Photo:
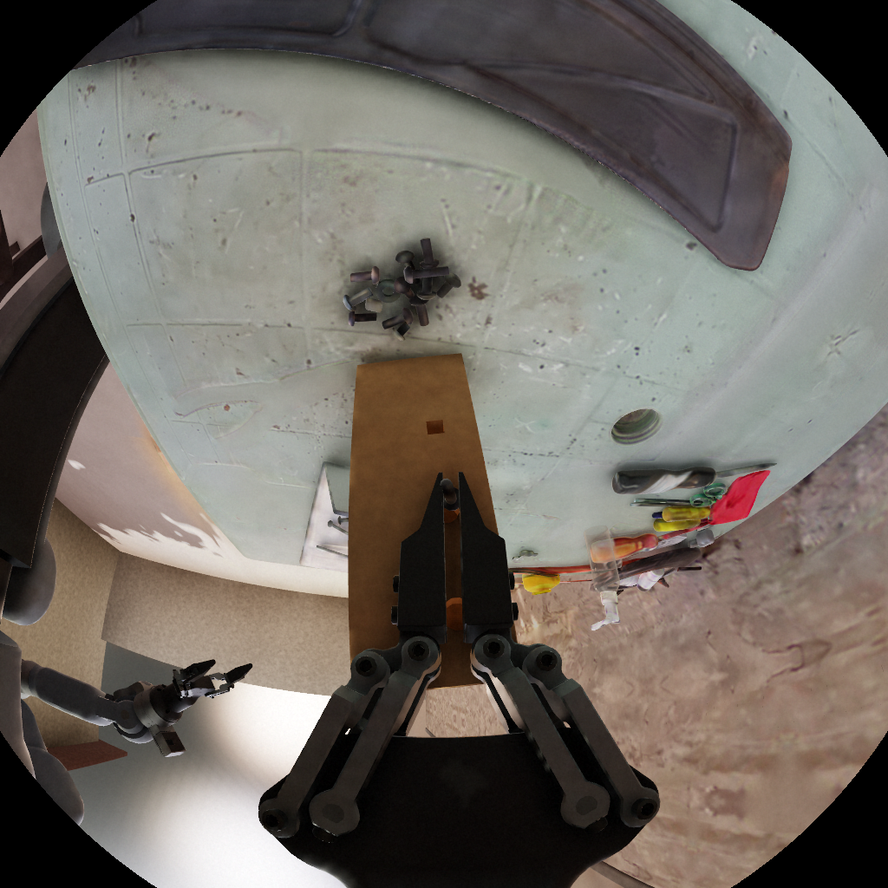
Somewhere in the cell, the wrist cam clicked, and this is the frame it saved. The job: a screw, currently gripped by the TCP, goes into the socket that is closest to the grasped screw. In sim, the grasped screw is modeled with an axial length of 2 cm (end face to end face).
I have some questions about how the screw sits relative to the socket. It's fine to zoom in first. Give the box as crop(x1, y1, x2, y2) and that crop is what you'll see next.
crop(390, 450, 500, 560)
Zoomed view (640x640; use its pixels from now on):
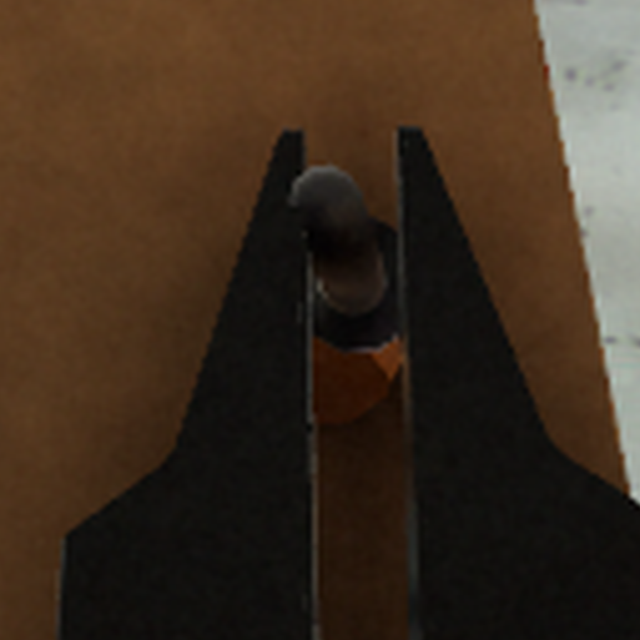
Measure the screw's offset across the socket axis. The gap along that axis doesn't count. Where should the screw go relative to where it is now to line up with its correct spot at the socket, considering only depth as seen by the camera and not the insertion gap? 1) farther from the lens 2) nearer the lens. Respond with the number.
2
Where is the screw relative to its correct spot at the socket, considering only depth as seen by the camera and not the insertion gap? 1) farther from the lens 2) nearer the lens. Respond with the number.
1
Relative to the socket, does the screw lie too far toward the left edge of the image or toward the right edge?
It lies too far toward the right edge.
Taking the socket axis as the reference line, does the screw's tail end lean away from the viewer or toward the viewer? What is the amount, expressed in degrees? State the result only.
Toward, 13°
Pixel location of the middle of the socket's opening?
(318, 344)
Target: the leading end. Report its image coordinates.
(354, 290)
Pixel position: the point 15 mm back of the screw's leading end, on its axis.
(349, 230)
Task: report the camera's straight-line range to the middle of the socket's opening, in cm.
14.7 cm
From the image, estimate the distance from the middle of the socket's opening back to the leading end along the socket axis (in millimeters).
4 mm
